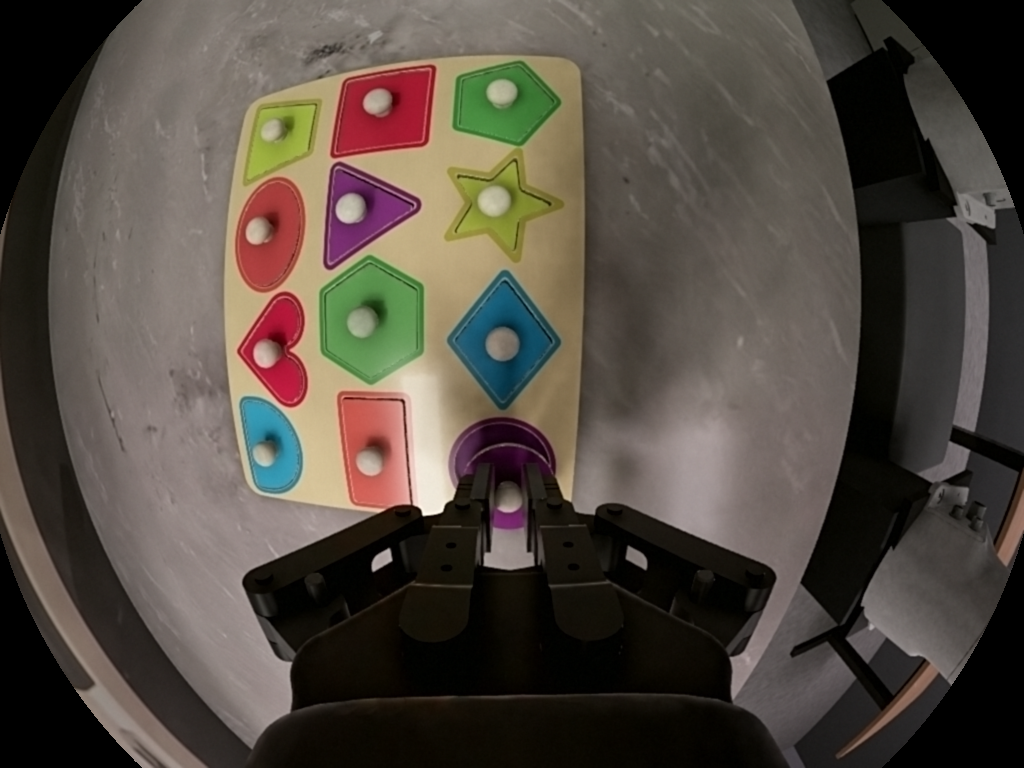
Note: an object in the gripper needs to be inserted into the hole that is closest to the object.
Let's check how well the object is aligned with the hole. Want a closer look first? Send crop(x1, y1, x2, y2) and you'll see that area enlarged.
crop(440, 370, 620, 550)
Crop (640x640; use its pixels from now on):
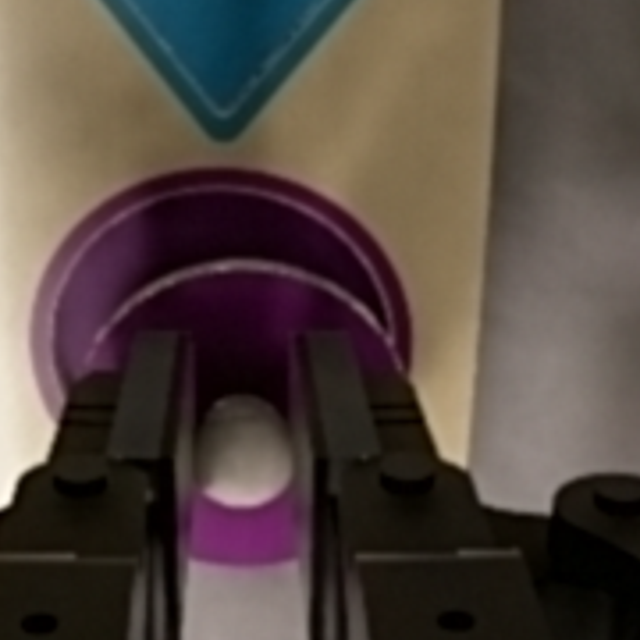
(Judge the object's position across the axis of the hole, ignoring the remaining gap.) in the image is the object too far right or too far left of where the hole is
too far right
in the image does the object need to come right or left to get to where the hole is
left
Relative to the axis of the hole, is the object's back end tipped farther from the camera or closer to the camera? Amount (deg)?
2° closer
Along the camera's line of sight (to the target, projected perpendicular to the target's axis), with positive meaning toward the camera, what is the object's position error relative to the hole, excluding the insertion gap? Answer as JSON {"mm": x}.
{"mm": -8}
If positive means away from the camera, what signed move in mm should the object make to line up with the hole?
-8 mm
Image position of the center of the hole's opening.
(220, 351)
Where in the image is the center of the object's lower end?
(242, 415)
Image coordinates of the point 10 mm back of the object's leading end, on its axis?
(242, 450)
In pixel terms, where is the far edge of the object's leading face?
(235, 555)
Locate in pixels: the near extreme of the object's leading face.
(250, 259)
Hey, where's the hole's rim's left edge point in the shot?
(50, 341)
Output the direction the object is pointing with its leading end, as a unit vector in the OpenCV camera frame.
[0.00, -0.16, 0.99]
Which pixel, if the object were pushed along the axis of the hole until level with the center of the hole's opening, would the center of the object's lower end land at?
(243, 407)
